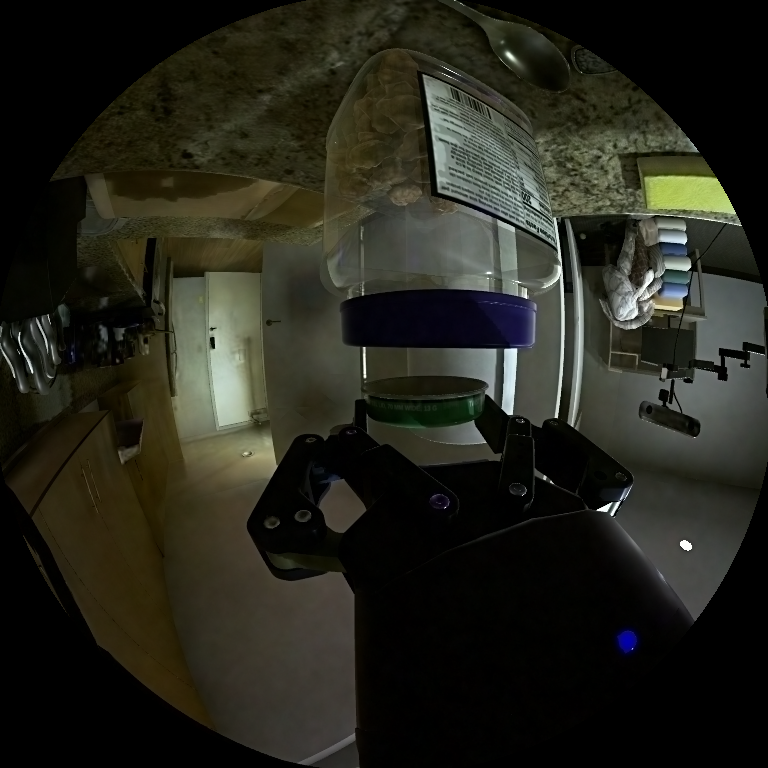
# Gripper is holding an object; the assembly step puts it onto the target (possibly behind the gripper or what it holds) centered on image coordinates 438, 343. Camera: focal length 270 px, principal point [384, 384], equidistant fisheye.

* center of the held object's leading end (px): [424, 383]
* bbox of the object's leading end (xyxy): [360, 375, 488, 396]
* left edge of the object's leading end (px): [362, 384]
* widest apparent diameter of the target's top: 190 px
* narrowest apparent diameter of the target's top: 7 px
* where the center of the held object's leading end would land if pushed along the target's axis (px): [424, 344]
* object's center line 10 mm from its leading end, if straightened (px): [424, 400]

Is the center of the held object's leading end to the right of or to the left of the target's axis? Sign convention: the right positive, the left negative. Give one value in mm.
-8.1

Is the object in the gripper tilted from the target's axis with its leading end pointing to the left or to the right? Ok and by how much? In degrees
2 deg left
